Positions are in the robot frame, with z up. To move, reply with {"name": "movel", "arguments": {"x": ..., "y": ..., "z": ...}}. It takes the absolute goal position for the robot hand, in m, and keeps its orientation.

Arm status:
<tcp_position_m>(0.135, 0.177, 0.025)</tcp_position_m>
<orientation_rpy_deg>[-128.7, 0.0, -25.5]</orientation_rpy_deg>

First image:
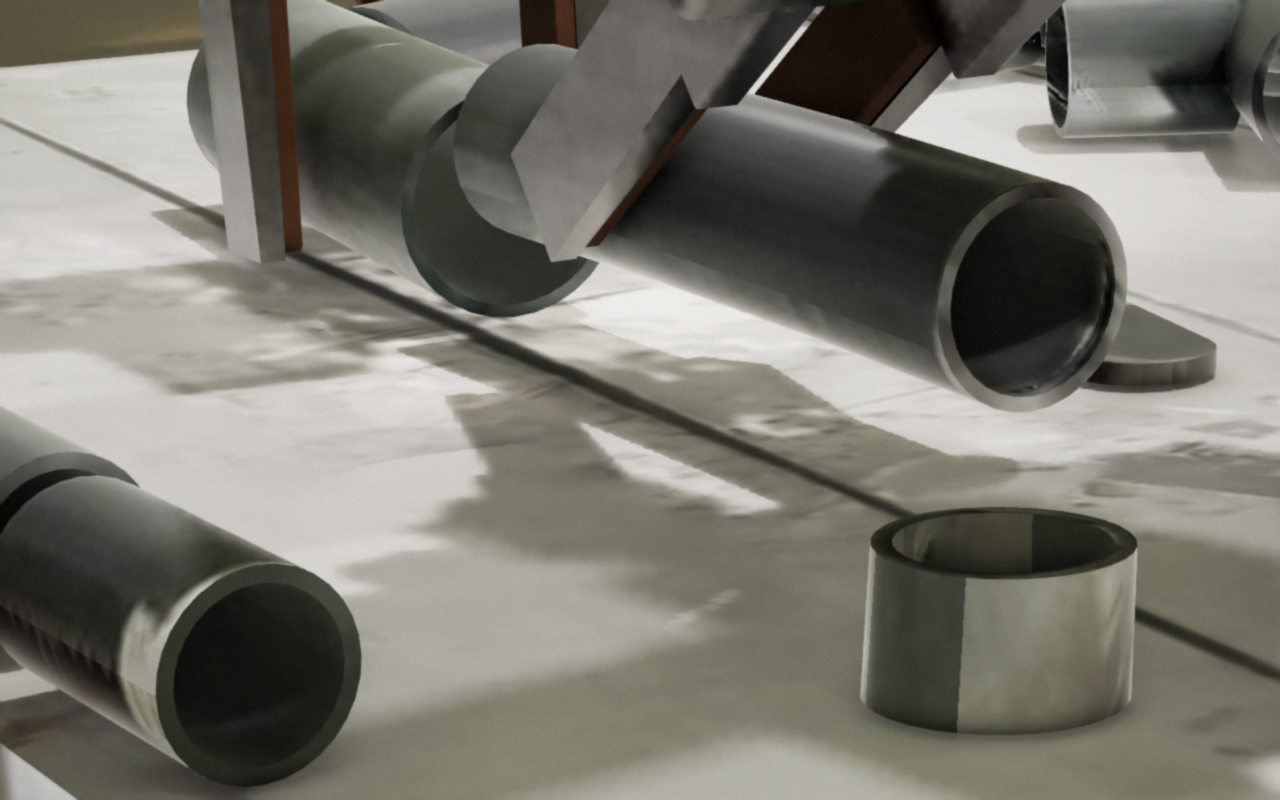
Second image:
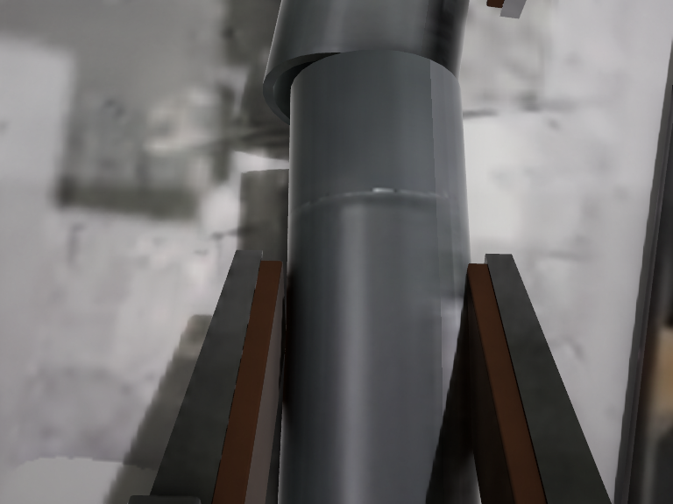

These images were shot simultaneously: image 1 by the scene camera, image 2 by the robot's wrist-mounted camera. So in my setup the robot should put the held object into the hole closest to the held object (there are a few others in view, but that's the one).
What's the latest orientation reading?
[-128.7, 0.0, -25.5]
